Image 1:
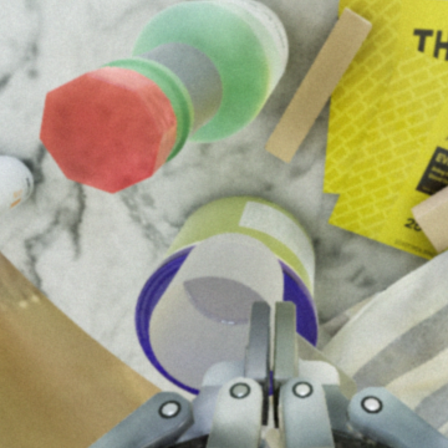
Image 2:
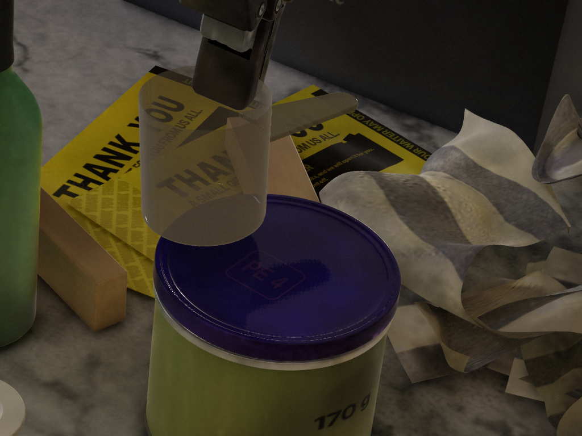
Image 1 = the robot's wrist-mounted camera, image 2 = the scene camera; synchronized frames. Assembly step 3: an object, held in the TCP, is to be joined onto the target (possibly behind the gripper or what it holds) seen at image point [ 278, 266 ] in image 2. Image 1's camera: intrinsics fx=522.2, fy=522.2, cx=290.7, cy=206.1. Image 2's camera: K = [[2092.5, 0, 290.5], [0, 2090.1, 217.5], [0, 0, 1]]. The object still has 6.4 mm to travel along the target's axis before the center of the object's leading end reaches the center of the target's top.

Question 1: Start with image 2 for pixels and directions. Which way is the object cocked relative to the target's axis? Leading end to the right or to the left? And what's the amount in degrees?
Right, 5 deg
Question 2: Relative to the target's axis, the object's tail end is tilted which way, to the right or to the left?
Left
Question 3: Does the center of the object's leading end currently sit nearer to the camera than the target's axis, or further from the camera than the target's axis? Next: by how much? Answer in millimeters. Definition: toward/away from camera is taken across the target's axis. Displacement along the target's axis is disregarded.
Further, 16 mm
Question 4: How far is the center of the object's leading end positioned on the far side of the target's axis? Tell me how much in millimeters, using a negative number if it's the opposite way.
16
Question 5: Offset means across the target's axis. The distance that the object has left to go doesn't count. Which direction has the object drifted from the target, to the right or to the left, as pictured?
It has drifted to the left.
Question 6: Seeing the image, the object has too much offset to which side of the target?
The left
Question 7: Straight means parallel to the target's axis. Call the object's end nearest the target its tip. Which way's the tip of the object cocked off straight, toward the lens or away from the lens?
Toward
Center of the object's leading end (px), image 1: (233, 278)
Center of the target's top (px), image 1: (225, 330)
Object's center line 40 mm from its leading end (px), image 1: (218, 325)
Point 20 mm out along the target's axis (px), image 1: (217, 358)
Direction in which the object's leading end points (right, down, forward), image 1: [0.03, -0.29, 0.96]
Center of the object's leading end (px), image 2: (203, 215)
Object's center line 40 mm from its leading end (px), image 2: (205, 116)
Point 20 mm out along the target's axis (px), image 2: (284, 219)
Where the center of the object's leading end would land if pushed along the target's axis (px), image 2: (202, 229)
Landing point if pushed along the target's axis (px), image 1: (235, 271)
